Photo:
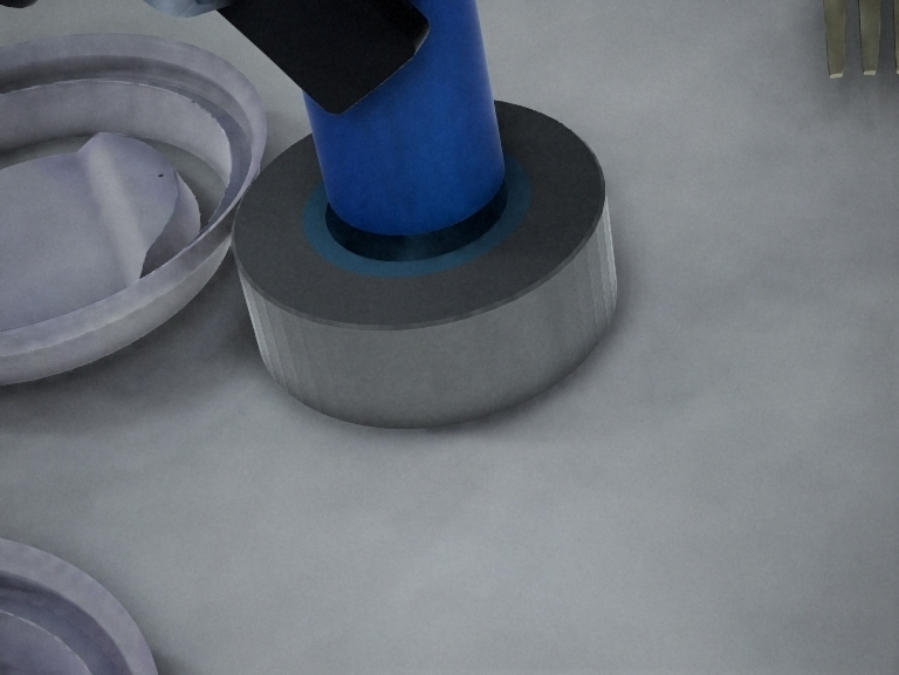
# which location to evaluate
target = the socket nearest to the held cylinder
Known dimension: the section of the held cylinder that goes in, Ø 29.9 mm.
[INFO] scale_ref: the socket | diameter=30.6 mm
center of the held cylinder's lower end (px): (416, 181)
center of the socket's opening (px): (416, 203)
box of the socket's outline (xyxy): [325, 148, 507, 261]
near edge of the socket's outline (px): (427, 259)
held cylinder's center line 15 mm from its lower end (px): (401, 106)
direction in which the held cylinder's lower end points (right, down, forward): [0.15, 0.76, 0.64]
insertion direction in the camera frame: [0.14, 0.75, 0.65]
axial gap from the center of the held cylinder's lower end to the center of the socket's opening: 2 mm
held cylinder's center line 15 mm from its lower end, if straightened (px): (401, 106)
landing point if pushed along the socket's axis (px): (418, 192)
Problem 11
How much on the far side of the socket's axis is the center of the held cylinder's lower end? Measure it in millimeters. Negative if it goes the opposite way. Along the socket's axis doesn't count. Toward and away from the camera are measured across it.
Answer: 3
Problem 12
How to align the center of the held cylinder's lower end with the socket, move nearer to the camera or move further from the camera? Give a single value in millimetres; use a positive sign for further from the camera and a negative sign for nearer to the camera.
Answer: -3
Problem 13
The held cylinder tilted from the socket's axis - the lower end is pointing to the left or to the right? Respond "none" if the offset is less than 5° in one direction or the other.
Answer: none
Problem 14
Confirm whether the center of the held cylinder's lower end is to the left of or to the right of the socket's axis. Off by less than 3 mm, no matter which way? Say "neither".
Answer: neither
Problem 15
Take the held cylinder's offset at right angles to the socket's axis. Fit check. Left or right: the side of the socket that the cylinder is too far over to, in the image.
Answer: Right
